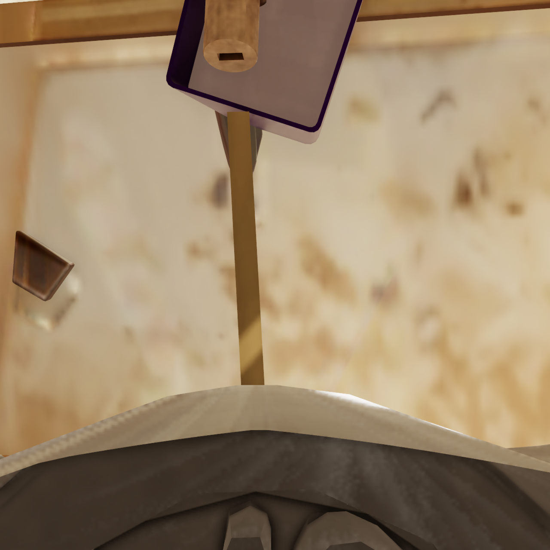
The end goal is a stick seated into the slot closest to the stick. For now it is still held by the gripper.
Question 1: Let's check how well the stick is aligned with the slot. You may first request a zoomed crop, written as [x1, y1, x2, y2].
[180, 30, 350, 200]
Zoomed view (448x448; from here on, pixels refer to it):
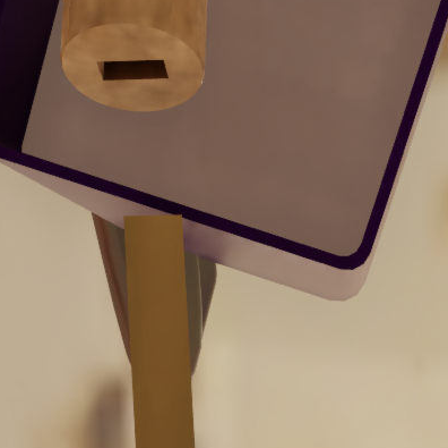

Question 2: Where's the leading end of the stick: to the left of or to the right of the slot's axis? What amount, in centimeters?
0.4 cm right

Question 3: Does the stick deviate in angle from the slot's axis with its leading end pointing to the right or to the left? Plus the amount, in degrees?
5 deg left

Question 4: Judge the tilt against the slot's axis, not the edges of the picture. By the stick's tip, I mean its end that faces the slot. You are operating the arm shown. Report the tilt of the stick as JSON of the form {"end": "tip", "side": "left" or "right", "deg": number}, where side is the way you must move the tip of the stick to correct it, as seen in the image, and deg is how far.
{"end": "tip", "side": "right", "deg": 5}

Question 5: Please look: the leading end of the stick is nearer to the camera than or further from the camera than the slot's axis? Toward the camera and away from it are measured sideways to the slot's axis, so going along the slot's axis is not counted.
nearer

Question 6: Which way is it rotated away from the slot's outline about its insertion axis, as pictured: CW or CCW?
CW

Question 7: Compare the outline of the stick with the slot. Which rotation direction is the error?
Clockwise

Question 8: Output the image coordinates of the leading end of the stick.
(152, 220)

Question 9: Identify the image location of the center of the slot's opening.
(132, 70)

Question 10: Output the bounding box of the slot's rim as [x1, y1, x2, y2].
[96, 59, 168, 80]

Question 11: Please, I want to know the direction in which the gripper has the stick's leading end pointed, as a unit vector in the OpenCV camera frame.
[-0.06, -0.99, 0.08]

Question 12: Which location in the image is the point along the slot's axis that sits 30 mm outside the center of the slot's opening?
(124, 250)

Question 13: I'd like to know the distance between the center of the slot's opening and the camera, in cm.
19.9 cm

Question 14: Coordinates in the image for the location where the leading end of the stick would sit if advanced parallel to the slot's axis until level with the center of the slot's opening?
(159, 63)

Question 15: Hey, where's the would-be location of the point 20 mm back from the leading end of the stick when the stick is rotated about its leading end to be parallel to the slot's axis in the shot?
(147, 344)
